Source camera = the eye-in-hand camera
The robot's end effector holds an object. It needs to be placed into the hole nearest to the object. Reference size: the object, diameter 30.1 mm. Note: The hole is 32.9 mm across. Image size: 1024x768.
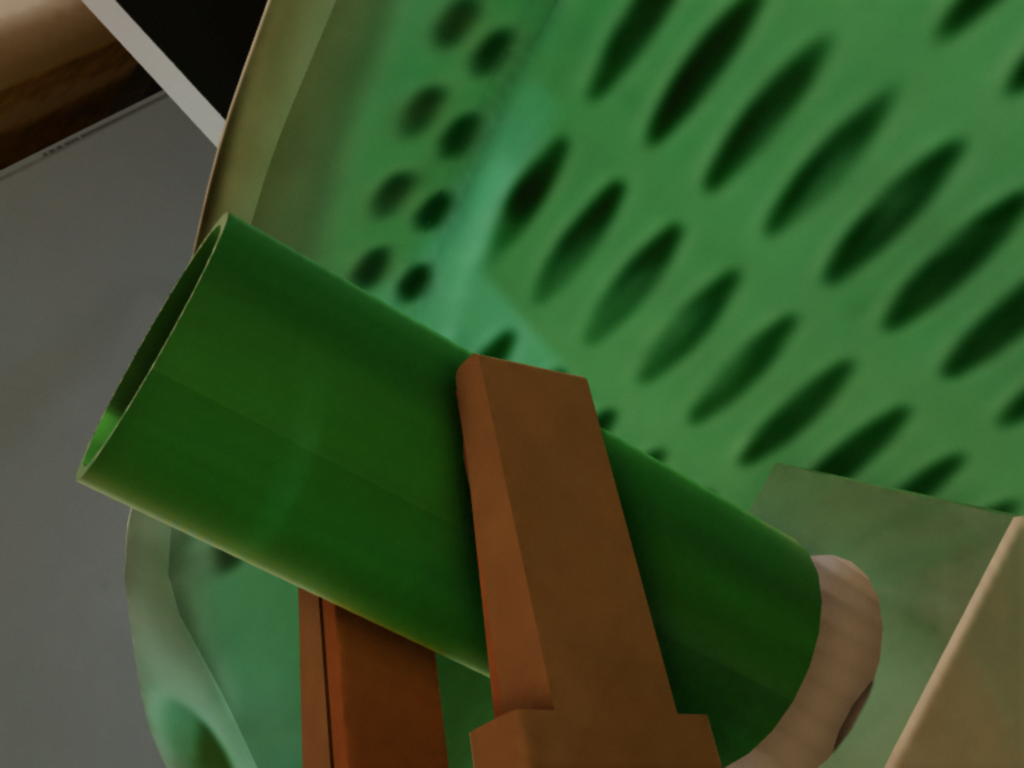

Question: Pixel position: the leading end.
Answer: (730, 648)

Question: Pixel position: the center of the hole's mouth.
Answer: (779, 671)

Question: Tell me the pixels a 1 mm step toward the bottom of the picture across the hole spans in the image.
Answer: 8.0

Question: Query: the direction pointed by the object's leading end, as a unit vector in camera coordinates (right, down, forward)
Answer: [0.82, 0.47, 0.33]

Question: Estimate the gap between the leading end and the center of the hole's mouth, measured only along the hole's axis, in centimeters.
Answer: 1.10 cm

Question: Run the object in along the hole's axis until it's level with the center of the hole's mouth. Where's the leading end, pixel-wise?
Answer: (795, 687)

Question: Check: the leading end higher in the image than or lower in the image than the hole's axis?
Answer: lower

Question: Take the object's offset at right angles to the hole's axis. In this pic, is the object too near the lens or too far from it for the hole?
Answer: Too near

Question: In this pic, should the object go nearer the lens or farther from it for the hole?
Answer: Farther
